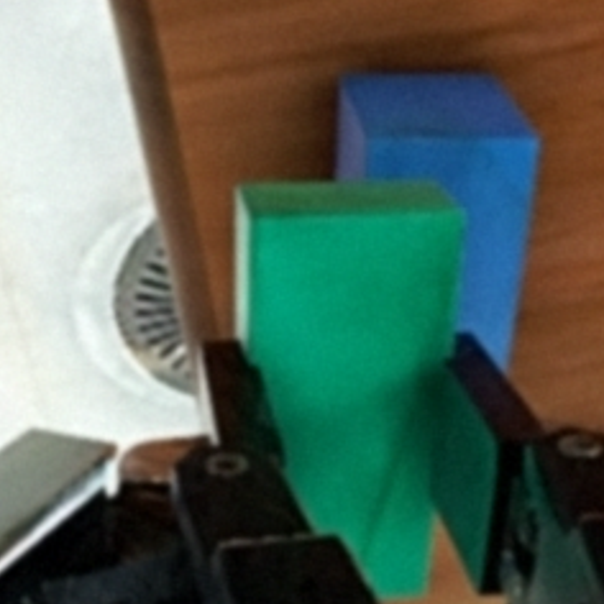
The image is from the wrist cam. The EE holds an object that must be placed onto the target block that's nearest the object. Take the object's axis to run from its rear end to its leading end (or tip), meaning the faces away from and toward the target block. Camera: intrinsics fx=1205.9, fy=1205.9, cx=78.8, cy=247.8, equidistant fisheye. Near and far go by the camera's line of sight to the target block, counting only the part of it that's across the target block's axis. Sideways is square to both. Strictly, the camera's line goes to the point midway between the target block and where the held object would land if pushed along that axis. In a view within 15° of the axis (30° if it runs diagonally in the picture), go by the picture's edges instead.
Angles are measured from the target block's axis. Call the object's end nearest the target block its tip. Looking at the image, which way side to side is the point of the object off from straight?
Left

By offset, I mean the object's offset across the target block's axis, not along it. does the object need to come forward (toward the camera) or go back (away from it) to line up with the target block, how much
back, 12.9 mm

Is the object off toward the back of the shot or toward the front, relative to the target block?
Toward the front

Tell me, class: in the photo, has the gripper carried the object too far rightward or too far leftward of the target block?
It has carried it too far leftward.

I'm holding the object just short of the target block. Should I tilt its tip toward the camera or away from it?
Toward the camera.

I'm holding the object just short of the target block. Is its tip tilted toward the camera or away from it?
Away from the camera.

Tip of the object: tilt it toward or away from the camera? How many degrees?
Toward, 7°
